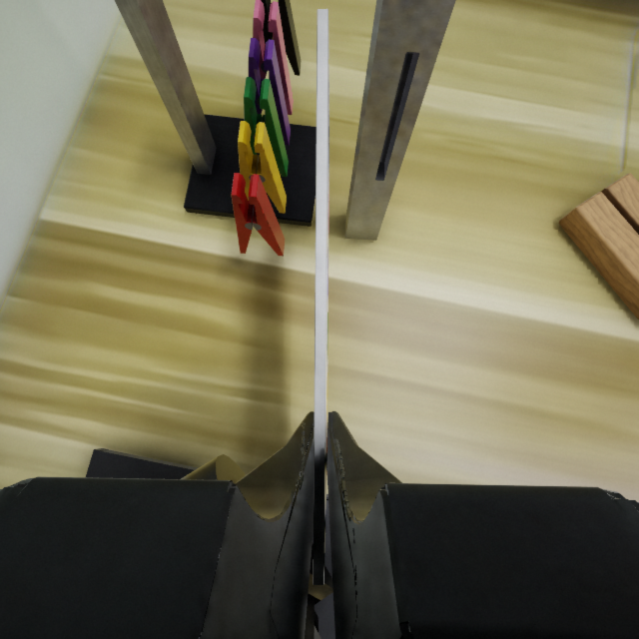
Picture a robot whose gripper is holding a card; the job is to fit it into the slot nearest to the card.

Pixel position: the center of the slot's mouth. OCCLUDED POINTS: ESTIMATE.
(392, 129)
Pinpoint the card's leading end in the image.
(324, 88)
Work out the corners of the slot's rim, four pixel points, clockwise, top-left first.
(406, 51), (419, 52), (384, 180), (375, 180)
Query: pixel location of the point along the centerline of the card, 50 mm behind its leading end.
(323, 229)
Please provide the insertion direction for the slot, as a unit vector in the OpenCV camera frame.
[0.06, -0.97, 0.23]
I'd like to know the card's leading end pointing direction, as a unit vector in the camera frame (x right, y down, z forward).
[0.01, -1.00, 0.00]
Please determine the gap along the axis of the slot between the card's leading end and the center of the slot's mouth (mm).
10.7 mm
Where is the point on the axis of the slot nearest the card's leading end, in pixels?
(392, 151)
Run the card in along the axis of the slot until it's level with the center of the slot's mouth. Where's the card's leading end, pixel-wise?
(326, 63)
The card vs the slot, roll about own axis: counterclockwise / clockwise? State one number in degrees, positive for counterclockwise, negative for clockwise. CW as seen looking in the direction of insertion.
1
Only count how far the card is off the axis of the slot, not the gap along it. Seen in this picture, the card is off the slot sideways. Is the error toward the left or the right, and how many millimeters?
Toward the left, 27.2 mm
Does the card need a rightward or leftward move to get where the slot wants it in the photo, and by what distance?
Rightward, 27.2 mm
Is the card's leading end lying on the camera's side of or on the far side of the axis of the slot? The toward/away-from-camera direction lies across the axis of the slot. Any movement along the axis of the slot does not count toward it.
camera's side
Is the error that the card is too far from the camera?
No
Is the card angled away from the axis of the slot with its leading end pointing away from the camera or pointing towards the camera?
towards
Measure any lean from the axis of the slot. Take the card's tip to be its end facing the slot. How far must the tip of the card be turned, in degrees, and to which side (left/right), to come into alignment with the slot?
2 degrees, right
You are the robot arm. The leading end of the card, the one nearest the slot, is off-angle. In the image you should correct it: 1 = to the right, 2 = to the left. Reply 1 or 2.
1
